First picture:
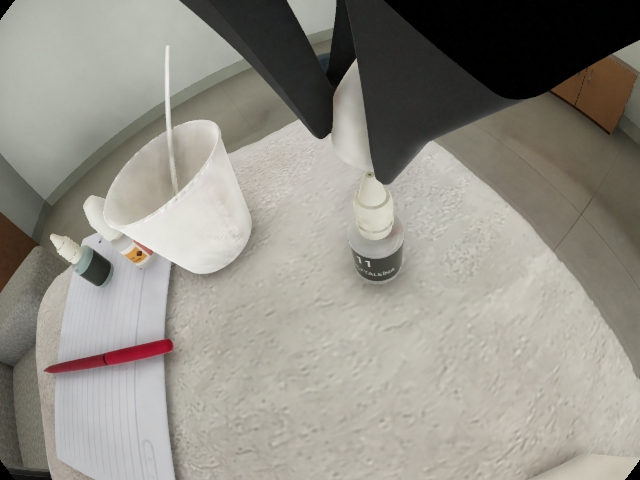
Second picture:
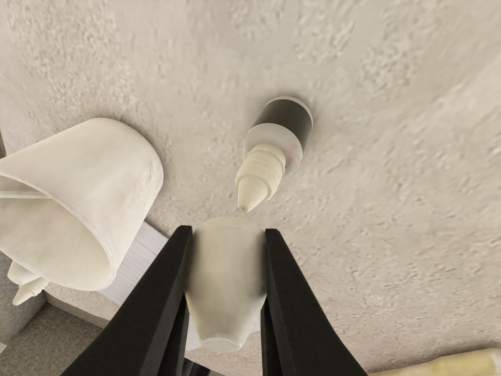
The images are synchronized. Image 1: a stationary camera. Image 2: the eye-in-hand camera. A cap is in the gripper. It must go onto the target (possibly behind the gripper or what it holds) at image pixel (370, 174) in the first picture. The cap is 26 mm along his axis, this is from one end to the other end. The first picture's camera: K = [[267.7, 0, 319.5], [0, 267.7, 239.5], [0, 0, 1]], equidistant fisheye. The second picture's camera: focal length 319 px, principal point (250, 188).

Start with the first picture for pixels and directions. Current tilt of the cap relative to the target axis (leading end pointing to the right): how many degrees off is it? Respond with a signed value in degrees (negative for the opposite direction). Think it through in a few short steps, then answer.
Leading end at (367, 142)
10 mm back along its center line: (372, 114)
If it were straight, that would be at (364, 110)
The difference has a component of 7.3 px to the right
At about 4.18 px/mm, that's 7.3 / 4.18 = 1.7 mm
Its rear end leans asin(1.7 / 10) = 10° that way, so its leading end points to the left
So: -10
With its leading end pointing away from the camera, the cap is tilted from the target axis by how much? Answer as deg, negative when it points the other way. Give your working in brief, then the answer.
If it were straight, the cap would be seen about 53° from end-on
It's seen about 43° from end-on
Its rear end leans 53 - 43 = 10° nearer to the camera, so its leading end points further from the camera
So: 10
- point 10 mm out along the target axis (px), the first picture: (367, 148)
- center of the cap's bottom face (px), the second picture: (230, 241)
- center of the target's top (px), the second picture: (243, 208)
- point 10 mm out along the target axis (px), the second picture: (232, 233)
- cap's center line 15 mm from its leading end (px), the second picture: (225, 295)
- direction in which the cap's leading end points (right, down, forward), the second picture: [0.03, -0.67, 0.74]
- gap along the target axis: 12.5 mm
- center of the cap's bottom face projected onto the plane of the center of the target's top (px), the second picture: (244, 209)
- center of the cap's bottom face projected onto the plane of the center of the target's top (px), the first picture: (370, 175)
